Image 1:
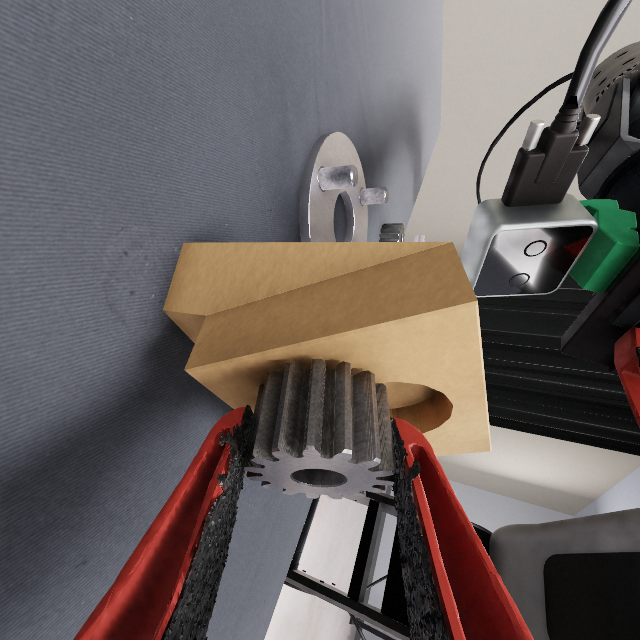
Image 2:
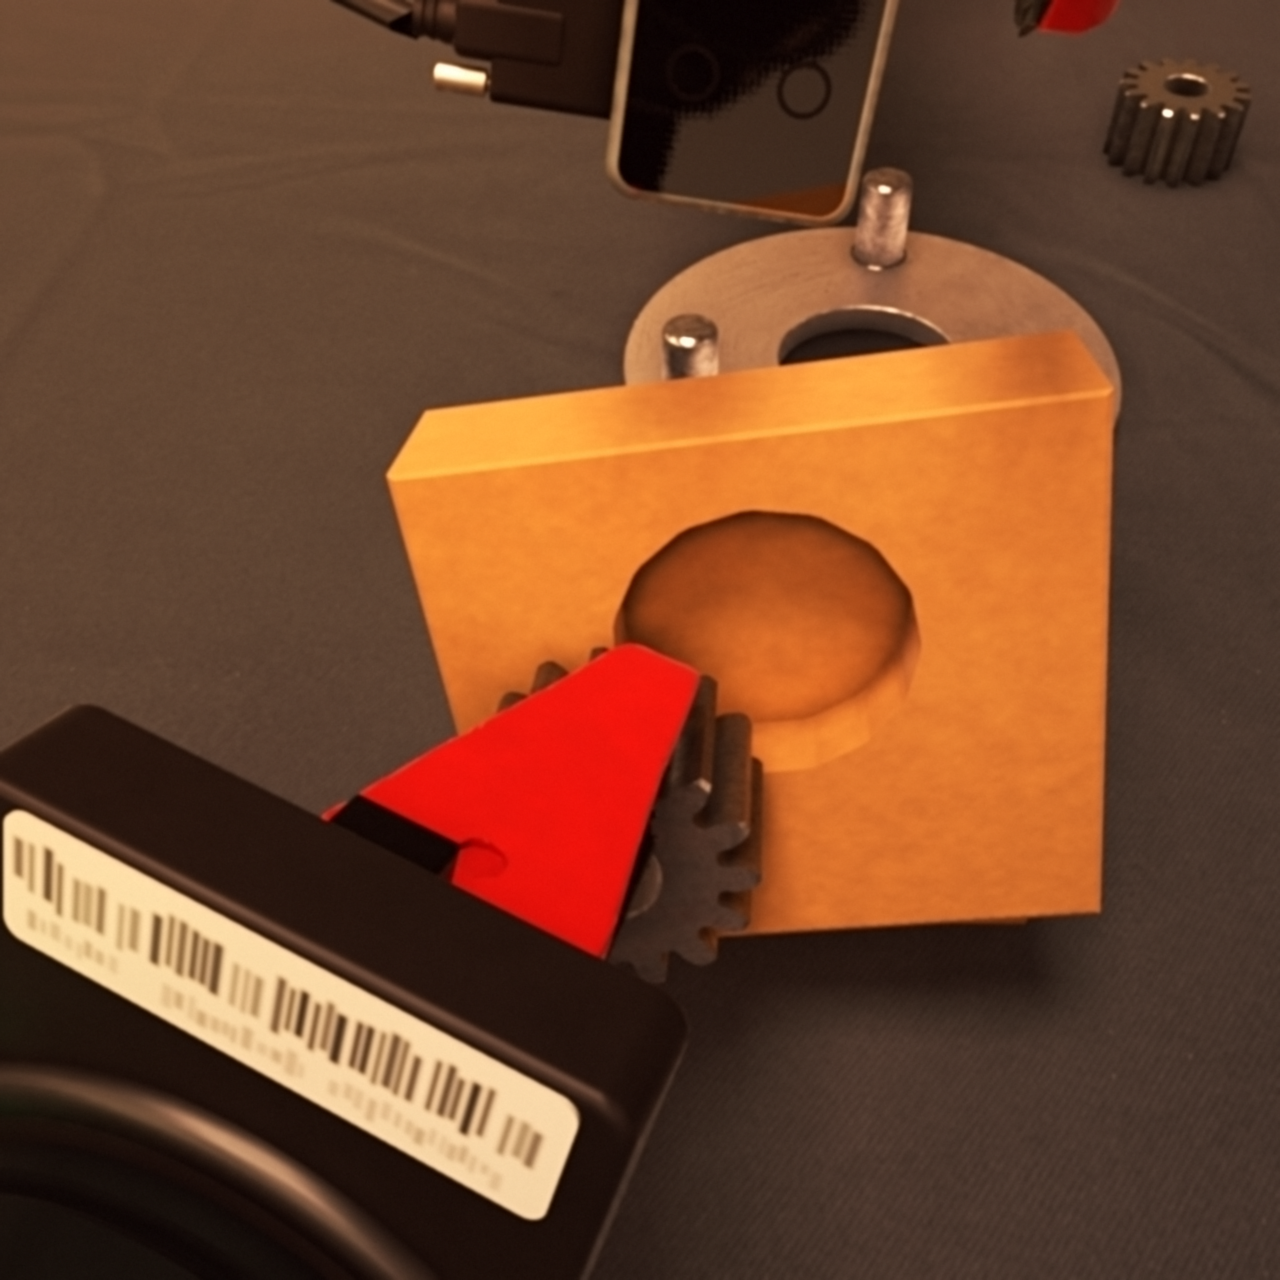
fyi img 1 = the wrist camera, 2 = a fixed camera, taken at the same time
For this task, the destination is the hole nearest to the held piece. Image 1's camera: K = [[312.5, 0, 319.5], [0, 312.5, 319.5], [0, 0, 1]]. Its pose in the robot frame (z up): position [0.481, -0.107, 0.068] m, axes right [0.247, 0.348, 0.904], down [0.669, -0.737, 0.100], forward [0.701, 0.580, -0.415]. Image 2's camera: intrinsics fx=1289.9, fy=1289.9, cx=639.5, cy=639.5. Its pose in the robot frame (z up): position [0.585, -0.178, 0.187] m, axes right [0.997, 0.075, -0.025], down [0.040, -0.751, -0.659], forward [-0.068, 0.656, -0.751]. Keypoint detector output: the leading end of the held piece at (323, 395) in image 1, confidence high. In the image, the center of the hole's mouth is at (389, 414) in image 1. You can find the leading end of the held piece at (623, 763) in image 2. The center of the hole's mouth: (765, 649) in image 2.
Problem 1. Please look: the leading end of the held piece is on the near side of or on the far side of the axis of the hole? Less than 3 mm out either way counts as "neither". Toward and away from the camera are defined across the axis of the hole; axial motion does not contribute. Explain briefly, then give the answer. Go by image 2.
Image 2: leading end at (623, 763), hole at (765, 649)
Image 1: leading end at (323, 395), hole at (389, 414)
Let g be the gap along the axis, d the offset away from image 2's camera, and s the offset to the right in image 2
s ≈ -19.5 mm
In image 2 it looks 17.1 mm out along the axis: 0.52 g + 0.85 d + 0.09 s = 17.1
In image 1 it looks -6.8 mm out along the axis: 0.9 g + 0.44 s = -6.8
Solving: g = 2.0 mm, d = 21.0 mm
Answer: far side

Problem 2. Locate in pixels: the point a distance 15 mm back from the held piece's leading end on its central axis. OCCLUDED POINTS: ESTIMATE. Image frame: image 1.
(320, 440)

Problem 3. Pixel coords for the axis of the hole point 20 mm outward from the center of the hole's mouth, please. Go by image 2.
(765, 728)

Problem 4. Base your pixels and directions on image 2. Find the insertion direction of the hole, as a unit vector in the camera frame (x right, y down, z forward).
[0.08, -0.51, 0.86]

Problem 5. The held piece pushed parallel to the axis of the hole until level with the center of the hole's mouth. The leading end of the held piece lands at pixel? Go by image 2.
(624, 755)

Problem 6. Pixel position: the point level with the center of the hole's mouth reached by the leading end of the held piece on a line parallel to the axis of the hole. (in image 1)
(323, 390)
